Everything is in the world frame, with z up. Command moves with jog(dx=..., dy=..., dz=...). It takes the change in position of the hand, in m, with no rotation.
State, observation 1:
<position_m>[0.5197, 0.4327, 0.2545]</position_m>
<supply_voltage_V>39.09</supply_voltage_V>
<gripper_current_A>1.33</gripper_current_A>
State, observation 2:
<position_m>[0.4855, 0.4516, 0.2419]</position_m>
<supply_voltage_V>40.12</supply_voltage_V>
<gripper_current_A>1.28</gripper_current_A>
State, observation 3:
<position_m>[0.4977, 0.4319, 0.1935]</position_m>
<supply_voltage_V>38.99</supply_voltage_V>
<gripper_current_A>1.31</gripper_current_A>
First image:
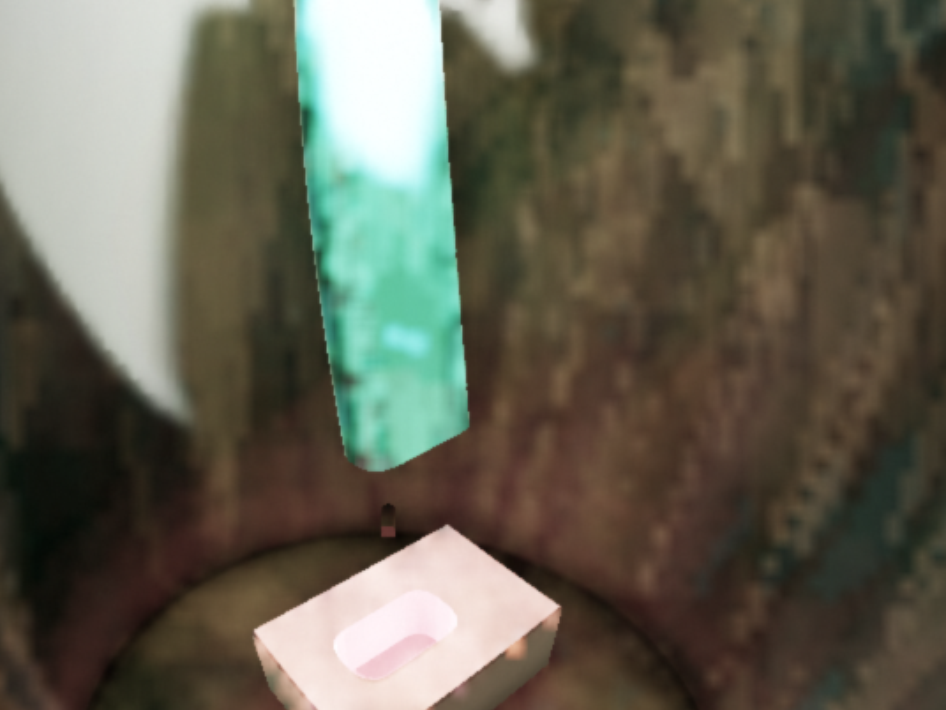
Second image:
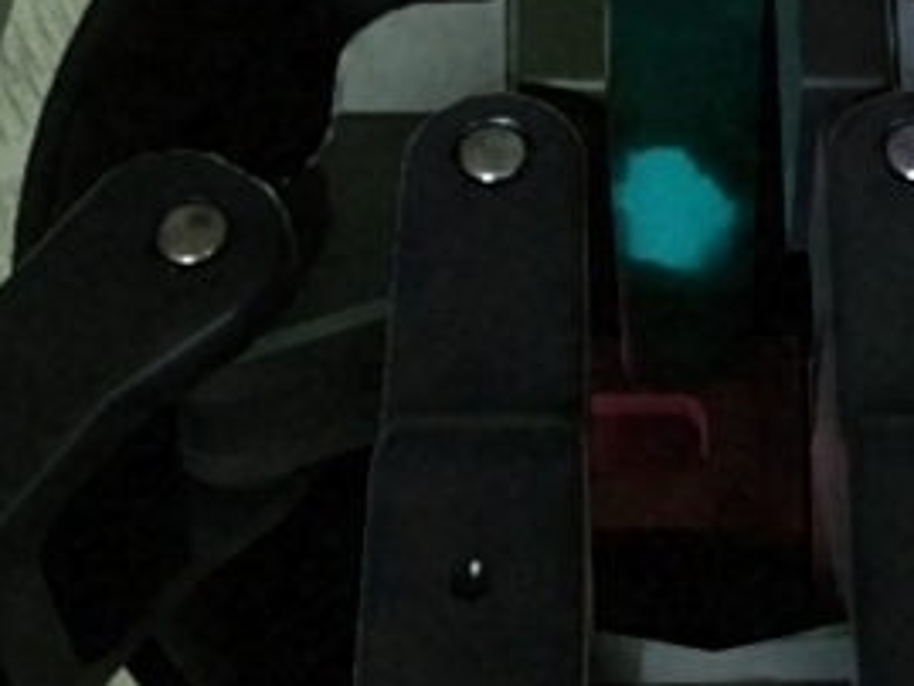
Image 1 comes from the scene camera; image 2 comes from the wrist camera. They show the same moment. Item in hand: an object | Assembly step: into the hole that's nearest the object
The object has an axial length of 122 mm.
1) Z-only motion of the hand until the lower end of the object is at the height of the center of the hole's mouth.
jog(dx=0.0000, dy=0.0000, dz=-0.0290)
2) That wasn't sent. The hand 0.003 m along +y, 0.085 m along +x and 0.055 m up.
jog(dx=0.0850, dy=0.0030, dz=0.0550)
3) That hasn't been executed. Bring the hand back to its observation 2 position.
jog(dx=-0.0122, dy=0.0197, dz=0.0484)
